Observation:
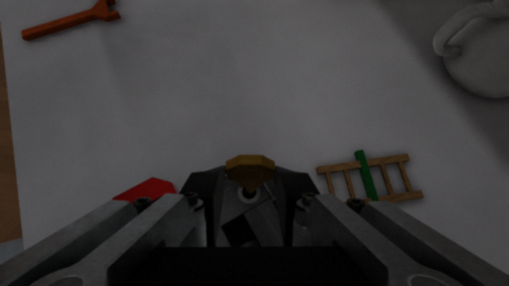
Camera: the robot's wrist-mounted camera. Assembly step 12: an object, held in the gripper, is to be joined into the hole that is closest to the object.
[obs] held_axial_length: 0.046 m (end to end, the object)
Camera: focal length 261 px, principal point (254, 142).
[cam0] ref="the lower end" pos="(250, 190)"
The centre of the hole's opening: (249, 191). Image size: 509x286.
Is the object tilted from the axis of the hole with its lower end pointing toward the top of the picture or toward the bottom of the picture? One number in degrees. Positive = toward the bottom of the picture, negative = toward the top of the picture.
10
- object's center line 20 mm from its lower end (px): (250, 179)
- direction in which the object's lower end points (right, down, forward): [-0.01, 0.50, 0.86]
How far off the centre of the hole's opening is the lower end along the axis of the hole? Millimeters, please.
Hard to tell from nearly end-on: about 0 to 15 mm. A side view would settle it.
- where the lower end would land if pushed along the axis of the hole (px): (250, 191)
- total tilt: 10°
